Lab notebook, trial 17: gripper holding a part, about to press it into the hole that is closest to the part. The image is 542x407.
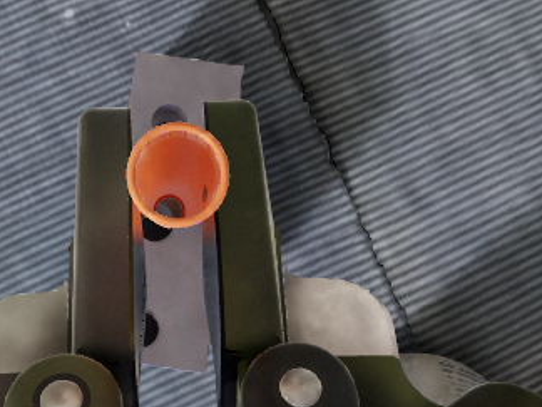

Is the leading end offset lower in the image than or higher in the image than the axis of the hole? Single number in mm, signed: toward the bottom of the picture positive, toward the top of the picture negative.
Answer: -2.7
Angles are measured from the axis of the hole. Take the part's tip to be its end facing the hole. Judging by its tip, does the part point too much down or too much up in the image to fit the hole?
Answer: up
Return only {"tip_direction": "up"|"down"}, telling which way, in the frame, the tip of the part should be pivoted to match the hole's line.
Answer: {"tip_direction": "down"}
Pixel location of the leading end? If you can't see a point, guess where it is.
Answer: (169, 211)
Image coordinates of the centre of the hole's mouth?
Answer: (154, 222)
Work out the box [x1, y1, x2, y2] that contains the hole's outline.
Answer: [136, 202, 173, 241]
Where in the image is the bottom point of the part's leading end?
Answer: (169, 228)
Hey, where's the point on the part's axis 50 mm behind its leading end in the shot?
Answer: (169, 208)
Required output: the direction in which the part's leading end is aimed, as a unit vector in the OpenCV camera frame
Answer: [-0.01, 0.26, 0.96]
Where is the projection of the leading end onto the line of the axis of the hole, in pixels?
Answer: (154, 221)
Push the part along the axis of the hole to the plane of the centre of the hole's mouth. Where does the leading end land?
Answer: (169, 211)
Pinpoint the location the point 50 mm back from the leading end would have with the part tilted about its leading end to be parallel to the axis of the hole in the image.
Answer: (171, 184)
